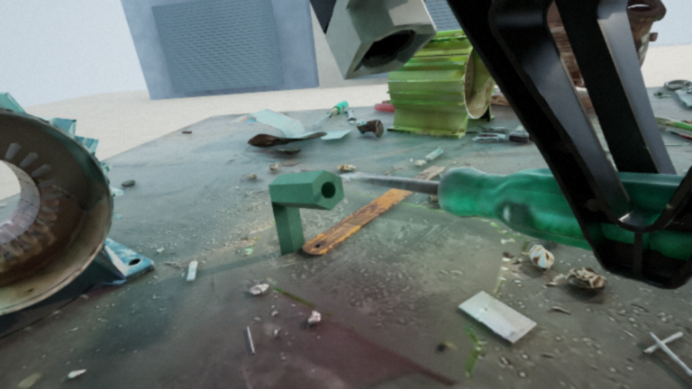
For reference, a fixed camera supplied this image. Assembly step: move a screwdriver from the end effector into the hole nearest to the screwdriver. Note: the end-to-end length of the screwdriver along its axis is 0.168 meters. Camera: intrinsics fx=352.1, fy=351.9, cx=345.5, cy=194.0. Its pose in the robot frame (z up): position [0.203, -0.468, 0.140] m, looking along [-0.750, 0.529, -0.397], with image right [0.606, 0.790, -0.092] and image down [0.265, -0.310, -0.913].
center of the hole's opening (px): (328, 190)
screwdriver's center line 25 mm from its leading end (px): (365, 178)
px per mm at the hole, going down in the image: 1.8
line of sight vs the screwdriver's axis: 29.8°
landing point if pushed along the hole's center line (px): (338, 175)
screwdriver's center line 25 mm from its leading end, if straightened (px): (368, 172)
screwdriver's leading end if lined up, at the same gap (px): (330, 190)
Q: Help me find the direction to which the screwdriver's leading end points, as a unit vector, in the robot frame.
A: [-0.98, 0.09, -0.19]
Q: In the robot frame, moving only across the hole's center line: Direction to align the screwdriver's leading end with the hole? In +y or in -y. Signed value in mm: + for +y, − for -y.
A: -9
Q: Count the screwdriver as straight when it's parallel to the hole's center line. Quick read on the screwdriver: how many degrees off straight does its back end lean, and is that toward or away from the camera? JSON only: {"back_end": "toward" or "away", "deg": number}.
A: {"back_end": "toward", "deg": 3.8}
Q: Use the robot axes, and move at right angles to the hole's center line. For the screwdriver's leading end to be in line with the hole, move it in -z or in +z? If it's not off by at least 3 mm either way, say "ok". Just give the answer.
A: -z
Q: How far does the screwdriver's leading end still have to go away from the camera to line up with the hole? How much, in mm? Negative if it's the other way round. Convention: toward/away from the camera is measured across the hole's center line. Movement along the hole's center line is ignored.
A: -7
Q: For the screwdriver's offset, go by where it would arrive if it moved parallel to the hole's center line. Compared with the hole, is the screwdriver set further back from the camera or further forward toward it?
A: Further back
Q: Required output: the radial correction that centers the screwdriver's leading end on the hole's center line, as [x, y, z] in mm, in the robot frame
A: [1.7, -9.2, -5.8]
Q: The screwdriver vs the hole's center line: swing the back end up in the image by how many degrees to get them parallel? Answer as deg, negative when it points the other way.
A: 6.2
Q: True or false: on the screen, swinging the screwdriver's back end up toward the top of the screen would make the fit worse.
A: False
